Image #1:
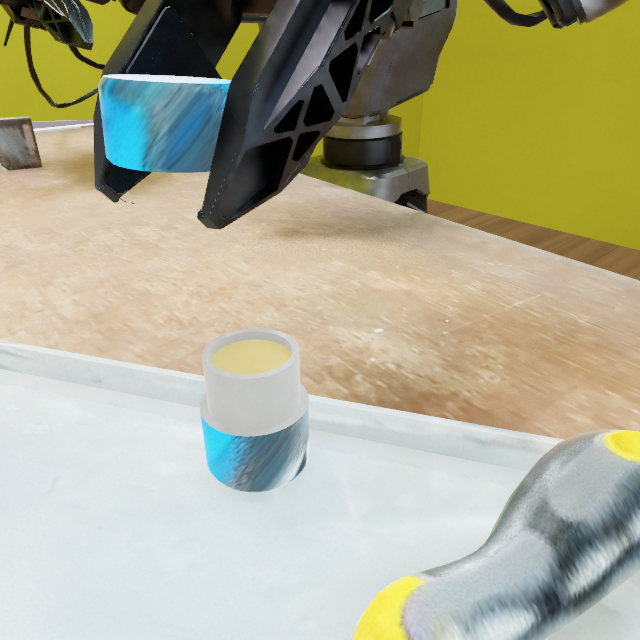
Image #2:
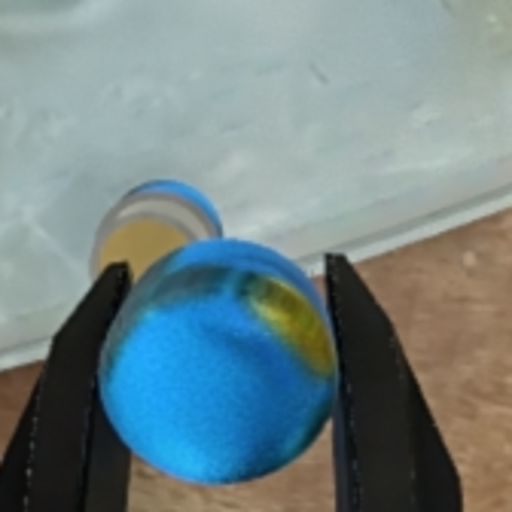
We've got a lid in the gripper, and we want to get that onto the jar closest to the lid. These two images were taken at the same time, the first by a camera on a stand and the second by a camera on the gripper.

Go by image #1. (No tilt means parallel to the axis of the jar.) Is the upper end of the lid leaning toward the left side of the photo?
No

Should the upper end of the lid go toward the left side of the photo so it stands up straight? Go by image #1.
Yes

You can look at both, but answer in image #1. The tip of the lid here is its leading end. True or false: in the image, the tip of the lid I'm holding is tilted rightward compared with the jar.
False

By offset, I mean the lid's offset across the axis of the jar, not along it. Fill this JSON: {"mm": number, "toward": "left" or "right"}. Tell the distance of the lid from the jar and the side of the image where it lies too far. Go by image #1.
{"mm": 13.9, "toward": "left"}

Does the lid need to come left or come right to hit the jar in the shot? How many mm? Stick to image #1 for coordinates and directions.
Right, 13.9 mm

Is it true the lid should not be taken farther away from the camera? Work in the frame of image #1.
Yes

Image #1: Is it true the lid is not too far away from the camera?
No

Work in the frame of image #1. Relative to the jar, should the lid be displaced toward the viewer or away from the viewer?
Toward the viewer
